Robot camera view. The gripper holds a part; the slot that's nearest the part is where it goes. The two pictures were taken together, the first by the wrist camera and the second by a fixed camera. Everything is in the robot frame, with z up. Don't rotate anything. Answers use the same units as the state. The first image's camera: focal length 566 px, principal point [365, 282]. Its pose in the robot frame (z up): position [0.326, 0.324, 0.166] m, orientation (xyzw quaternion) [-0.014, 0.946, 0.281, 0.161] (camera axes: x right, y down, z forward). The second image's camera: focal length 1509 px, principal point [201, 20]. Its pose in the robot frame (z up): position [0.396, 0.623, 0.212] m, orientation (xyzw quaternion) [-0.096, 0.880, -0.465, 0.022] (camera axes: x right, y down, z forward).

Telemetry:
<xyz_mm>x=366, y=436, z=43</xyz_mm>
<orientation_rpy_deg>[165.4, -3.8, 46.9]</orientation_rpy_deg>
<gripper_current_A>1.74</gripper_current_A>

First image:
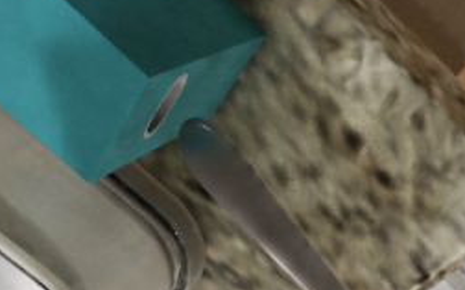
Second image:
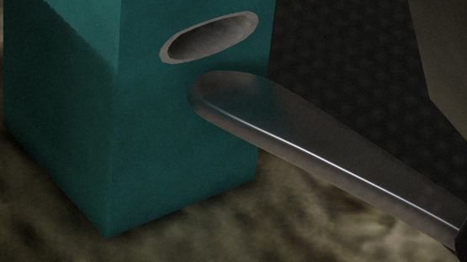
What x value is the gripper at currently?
366 mm
